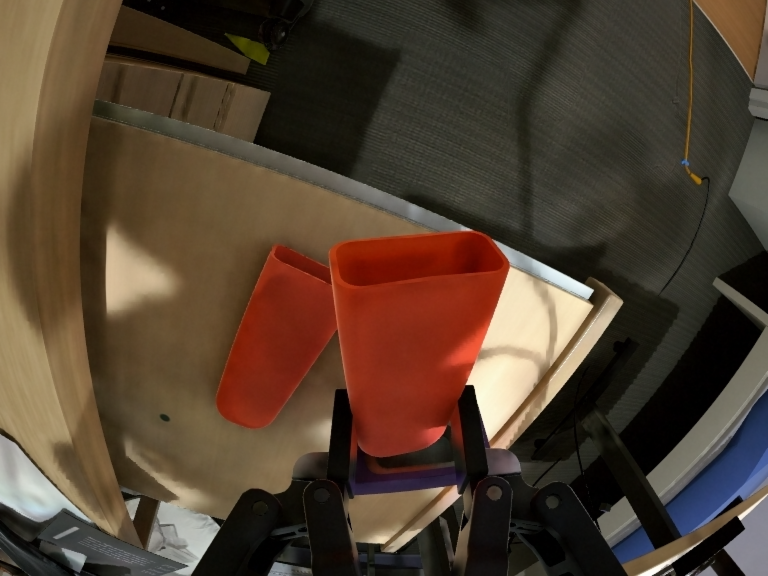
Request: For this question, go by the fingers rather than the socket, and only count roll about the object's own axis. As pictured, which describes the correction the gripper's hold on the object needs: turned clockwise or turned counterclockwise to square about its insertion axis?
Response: It needs to be turned clockwise.

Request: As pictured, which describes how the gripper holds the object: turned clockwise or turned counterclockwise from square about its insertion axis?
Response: It's held turned counterclockwise from square.

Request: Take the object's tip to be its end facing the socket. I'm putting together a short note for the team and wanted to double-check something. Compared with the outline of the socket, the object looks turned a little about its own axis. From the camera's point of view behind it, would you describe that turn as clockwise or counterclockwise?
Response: Counterclockwise

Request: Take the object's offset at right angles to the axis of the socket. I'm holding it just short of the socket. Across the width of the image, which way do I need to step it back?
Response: To the right.

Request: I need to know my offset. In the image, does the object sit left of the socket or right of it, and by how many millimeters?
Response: Left of it, 9.3 mm

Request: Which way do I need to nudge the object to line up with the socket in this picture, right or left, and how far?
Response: Right, 9.3 mm
